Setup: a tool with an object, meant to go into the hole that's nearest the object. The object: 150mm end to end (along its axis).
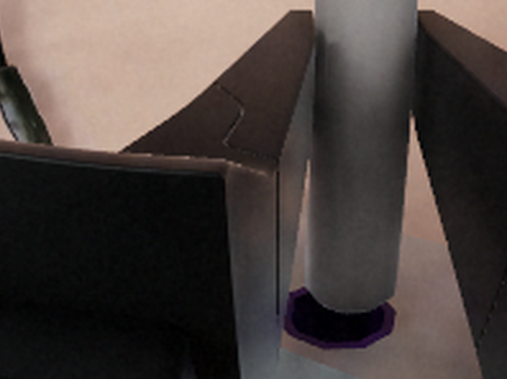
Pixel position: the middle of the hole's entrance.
[336, 313]

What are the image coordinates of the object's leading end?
[350, 294]

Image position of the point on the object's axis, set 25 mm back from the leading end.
[358, 175]

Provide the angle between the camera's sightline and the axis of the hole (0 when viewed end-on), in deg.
53.4

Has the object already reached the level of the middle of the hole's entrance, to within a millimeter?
No

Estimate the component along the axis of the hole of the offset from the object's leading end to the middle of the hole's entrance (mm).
3

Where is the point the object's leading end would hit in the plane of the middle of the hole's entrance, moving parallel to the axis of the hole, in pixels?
[348, 308]

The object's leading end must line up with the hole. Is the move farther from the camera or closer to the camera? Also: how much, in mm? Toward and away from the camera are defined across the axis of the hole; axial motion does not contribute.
2 mm closer

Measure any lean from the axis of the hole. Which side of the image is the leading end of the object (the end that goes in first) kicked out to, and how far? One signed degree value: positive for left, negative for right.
-1.5°

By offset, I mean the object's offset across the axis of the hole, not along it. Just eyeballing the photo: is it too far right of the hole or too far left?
It's too far right.

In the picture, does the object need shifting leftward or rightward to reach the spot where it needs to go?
It needs shifting leftward.
